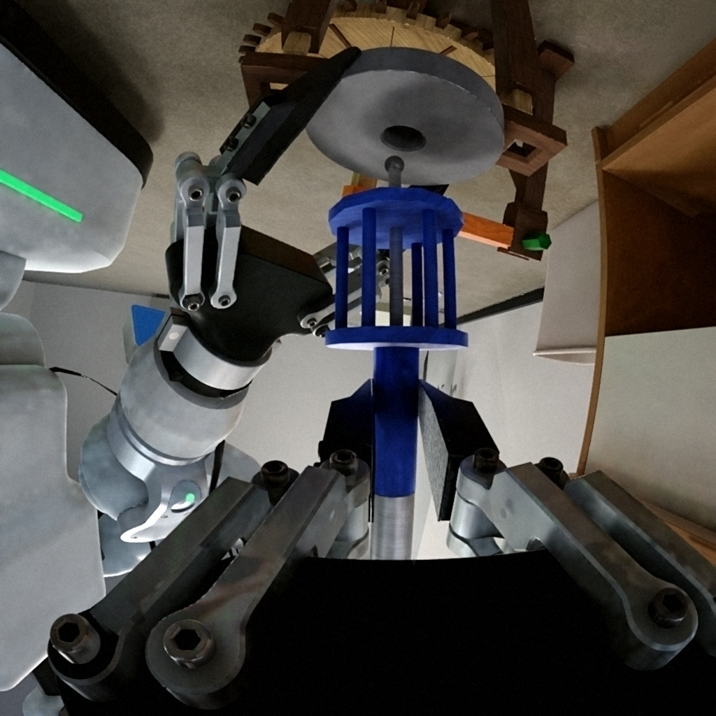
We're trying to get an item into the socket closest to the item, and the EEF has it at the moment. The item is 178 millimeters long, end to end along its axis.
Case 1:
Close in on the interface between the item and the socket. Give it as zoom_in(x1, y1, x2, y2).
zoom_in(330, 90, 450, 210)
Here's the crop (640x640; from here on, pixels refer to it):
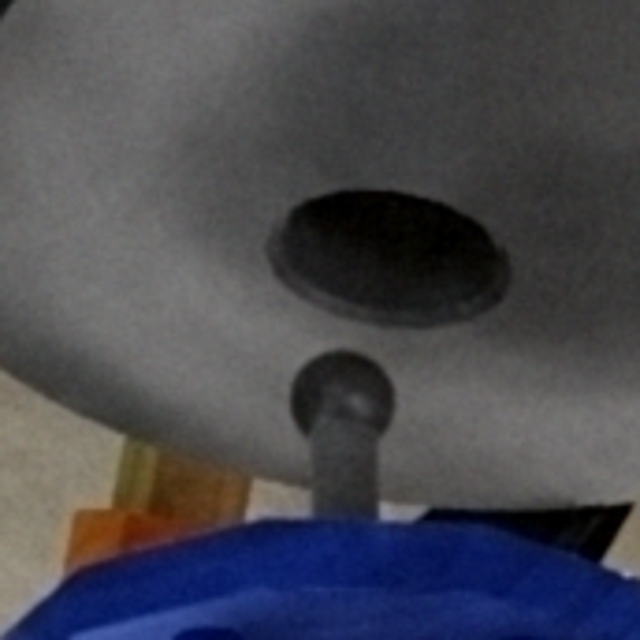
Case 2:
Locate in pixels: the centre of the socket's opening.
(388, 262)
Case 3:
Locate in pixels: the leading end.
(341, 357)
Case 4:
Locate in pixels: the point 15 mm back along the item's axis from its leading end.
(345, 528)
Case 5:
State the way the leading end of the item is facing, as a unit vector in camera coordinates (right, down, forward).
[0.01, -1.00, 0.02]
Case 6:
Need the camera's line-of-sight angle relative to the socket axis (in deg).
54
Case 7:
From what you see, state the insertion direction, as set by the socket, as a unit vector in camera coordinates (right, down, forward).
[0.16, -0.99, 0.01]
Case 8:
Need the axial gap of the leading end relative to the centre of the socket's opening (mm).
8.1
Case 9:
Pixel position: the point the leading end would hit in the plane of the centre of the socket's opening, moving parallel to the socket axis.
(354, 273)
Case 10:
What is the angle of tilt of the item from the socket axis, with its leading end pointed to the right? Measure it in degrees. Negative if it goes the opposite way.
-8
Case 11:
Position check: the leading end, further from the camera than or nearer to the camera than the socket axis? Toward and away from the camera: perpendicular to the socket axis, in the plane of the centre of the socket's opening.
Further
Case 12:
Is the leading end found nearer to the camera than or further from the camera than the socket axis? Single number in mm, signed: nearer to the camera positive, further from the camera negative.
-2.3
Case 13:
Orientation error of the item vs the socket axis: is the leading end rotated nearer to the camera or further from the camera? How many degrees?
0 deg
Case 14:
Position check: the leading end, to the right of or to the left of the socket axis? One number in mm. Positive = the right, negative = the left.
-2.5
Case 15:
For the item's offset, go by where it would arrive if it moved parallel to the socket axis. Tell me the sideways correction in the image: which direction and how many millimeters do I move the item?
Right, 2.5 mm
